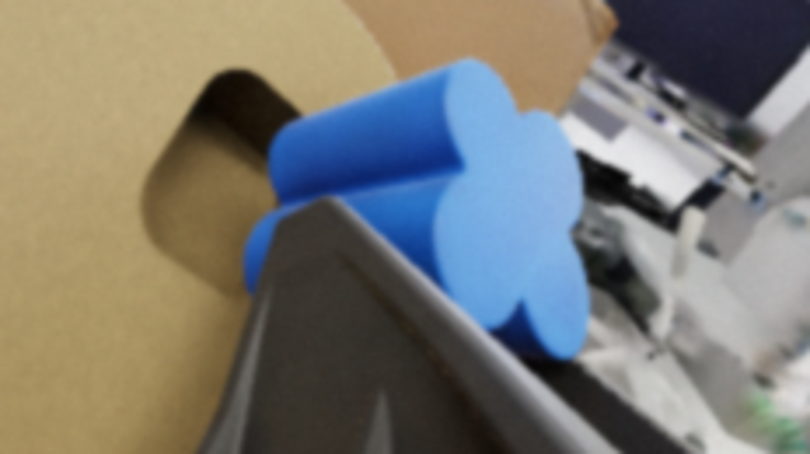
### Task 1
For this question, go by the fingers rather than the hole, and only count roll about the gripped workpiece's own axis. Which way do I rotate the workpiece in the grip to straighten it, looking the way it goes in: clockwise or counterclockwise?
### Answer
clockwise
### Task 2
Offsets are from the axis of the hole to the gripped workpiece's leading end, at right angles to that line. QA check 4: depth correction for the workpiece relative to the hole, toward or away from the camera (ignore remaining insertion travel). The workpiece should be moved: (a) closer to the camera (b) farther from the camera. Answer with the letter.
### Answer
a
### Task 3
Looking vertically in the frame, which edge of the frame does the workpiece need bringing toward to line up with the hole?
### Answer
The top edge
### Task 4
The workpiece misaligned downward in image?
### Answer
Yes
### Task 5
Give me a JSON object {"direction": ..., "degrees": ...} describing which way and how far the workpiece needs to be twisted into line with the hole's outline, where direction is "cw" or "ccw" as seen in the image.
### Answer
{"direction": "cw", "degrees": 14}
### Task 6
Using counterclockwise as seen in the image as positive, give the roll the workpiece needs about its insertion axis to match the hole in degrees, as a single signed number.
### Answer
-14
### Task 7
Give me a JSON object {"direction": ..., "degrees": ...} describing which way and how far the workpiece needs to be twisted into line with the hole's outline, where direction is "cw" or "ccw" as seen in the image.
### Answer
{"direction": "cw", "degrees": 14}
